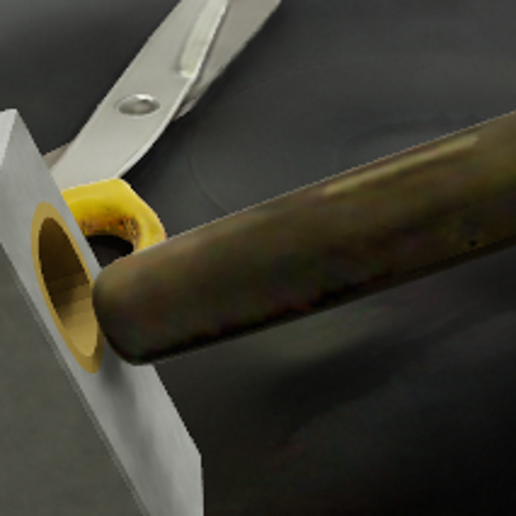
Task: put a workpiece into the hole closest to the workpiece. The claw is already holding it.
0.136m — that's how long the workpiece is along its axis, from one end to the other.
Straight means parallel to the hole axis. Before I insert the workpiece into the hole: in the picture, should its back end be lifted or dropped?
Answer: Dropped
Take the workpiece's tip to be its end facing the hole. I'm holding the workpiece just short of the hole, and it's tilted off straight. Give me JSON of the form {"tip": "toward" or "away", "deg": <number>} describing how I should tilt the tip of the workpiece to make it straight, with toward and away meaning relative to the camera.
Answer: {"tip": "toward", "deg": 2.6}
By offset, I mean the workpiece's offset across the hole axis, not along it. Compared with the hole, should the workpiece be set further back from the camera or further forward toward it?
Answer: Further forward
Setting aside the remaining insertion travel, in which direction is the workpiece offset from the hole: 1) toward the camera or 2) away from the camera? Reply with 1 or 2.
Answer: 2
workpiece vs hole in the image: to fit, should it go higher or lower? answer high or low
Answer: high
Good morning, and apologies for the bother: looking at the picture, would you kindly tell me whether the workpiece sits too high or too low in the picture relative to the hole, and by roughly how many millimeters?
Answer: Too low, by 5 mm
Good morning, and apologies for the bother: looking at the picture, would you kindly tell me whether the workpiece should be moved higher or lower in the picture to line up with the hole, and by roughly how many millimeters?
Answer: Higher, by 5 mm
